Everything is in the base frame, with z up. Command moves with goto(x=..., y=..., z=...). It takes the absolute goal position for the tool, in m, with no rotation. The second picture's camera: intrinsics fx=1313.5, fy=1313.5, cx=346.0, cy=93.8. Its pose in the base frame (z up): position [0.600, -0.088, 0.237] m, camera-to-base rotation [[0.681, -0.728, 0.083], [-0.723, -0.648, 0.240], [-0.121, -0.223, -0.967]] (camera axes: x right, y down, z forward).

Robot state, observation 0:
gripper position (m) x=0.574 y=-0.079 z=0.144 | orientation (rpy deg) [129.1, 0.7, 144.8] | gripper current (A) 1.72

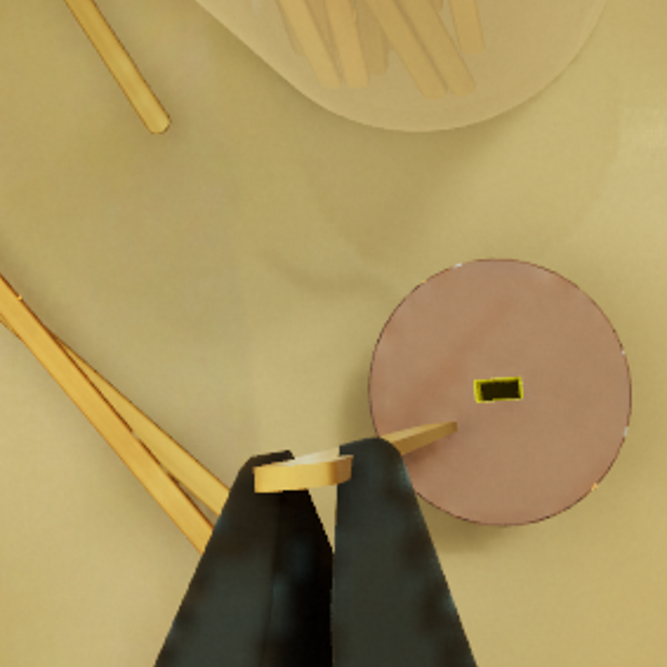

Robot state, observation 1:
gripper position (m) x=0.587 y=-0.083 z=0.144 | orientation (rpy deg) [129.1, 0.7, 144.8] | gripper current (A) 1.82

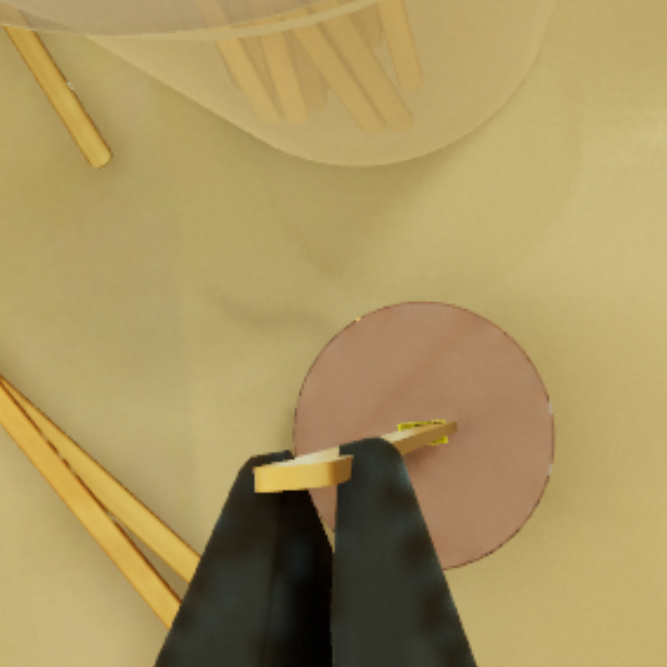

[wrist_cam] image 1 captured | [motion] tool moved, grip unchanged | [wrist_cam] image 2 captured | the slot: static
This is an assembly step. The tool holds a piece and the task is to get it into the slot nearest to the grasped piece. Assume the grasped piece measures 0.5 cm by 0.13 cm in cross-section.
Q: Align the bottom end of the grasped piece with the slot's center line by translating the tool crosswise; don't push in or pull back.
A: goto(x=0.584, y=-0.081, z=0.144)
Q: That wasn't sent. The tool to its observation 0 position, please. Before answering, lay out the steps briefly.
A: Now at x=0.587 y=-0.083 z=0.144
Move by x=-0.013 y=0.004 z=0.000
x: 0.587 - 0.013 = 0.574
y: -0.083 + 0.004 = -0.079
z: 0.144 + 0.000 = 0.144
Final answer: goto(x=0.574, y=-0.079, z=0.144)
